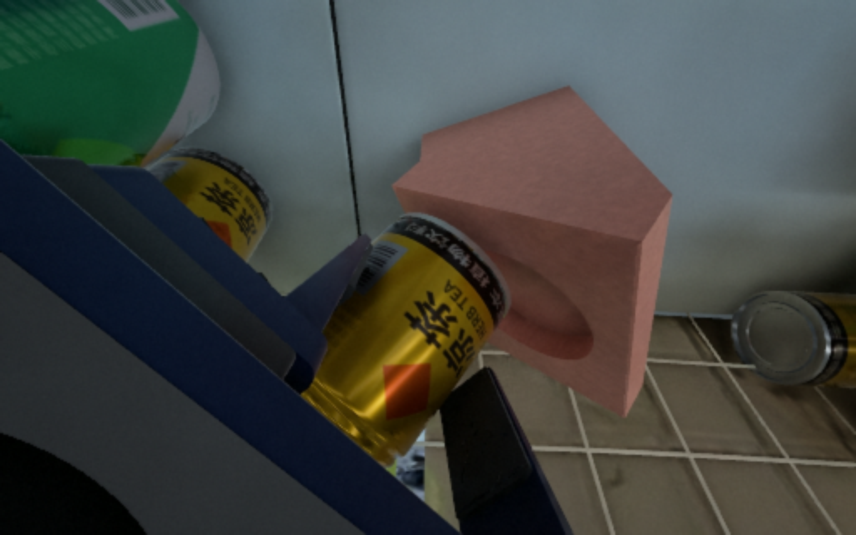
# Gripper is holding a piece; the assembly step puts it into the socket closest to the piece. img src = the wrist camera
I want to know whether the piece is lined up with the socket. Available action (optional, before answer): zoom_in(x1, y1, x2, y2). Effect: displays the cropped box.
zoom_in(170, 20, 660, 510)
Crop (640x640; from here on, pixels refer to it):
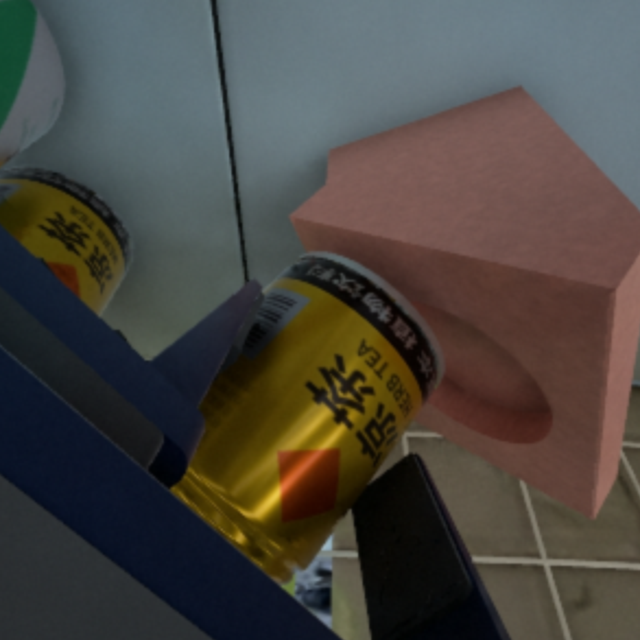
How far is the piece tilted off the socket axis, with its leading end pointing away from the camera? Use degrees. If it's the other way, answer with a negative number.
+1.8
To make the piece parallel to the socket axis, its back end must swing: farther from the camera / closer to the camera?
Farther
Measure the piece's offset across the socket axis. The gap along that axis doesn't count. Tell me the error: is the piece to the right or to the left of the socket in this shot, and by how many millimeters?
To the left, 34.4 millimeters
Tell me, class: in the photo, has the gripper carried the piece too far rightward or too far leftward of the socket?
It has carried it too far leftward.
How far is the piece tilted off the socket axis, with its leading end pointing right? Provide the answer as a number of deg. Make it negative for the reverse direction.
-1.5
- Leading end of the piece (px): (363,325)
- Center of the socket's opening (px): (452,375)
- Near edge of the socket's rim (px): (497,342)
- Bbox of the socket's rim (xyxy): [373, 300, 552, 444]
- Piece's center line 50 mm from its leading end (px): (266,436)
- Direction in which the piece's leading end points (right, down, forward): [0.62, -0.68, 0.39]
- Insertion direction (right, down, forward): [0.64, -0.68, 0.36]
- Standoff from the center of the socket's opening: 6.5 mm
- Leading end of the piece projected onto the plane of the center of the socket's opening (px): (374,312)
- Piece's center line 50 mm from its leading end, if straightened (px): (263,433)
